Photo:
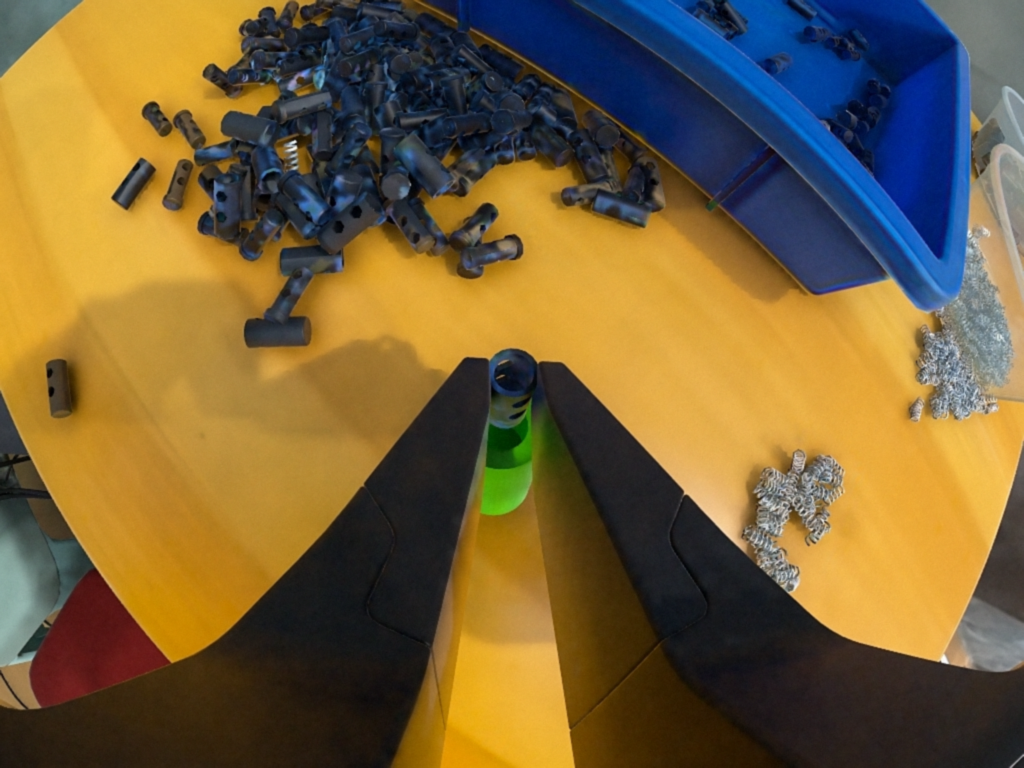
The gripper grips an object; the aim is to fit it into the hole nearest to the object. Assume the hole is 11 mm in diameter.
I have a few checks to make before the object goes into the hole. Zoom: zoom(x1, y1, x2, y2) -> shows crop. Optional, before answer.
zoom(430, 310, 590, 470)
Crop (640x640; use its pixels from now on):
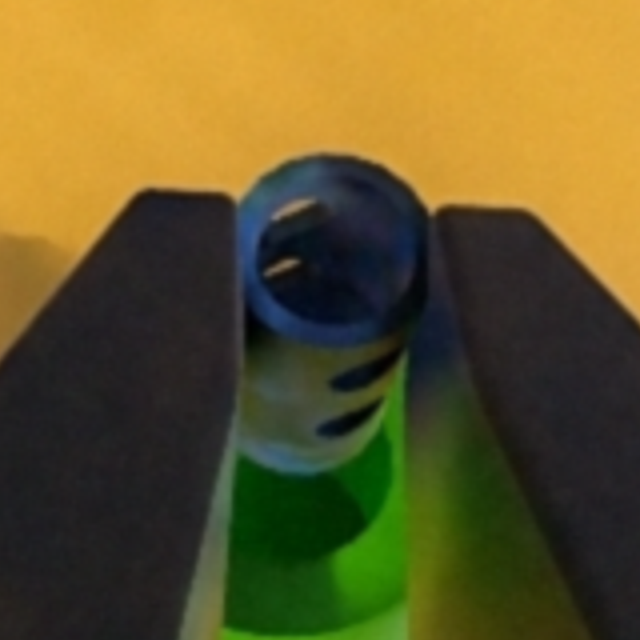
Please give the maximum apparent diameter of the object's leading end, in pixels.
175 px
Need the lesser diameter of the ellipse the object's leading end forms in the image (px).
163 px
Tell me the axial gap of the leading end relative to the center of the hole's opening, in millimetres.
3.8 mm
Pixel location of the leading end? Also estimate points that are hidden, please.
(298, 392)
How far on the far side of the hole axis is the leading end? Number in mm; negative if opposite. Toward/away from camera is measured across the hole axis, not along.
1.8
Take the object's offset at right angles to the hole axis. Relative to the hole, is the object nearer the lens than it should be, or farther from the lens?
Farther
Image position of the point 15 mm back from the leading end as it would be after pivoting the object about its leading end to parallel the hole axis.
(322, 225)
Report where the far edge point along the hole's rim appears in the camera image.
(296, 363)
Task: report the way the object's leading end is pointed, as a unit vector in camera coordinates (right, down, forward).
[-0.09, 0.36, 0.93]
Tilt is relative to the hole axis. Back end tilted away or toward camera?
toward
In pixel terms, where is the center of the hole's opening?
(283, 459)
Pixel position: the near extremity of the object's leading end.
(285, 475)
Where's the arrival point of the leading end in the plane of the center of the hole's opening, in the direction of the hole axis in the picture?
(292, 428)
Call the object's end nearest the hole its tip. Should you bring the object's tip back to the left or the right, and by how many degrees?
The right, 2°
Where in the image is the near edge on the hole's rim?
(268, 561)
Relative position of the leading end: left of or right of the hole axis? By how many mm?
Right, 0.3 mm
